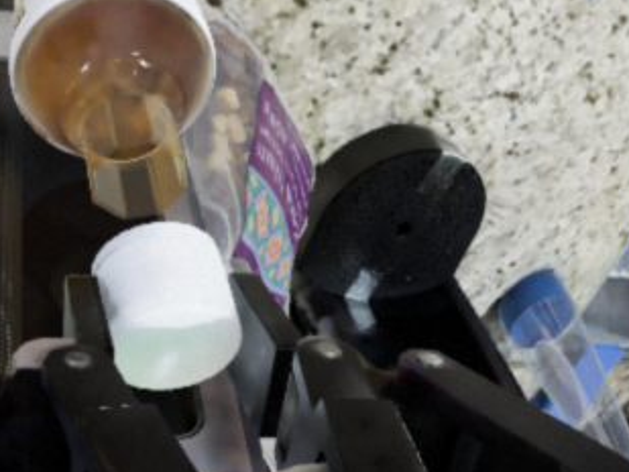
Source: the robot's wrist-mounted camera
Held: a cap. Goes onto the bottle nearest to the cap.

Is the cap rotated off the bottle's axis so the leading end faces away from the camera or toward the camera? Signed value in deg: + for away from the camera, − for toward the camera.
-3

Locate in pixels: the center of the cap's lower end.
(155, 268)

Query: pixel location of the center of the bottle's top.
(138, 180)

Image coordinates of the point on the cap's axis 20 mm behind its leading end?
(166, 337)

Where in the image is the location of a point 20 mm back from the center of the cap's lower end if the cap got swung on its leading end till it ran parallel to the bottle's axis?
(167, 333)

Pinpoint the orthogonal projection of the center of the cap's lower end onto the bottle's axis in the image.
(151, 242)

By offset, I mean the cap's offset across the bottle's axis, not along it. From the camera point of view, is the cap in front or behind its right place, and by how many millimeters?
Behind, 8 mm

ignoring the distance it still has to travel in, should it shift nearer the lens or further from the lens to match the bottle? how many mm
nearer the lens, 8 mm

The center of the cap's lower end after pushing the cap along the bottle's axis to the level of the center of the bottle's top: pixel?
(143, 206)
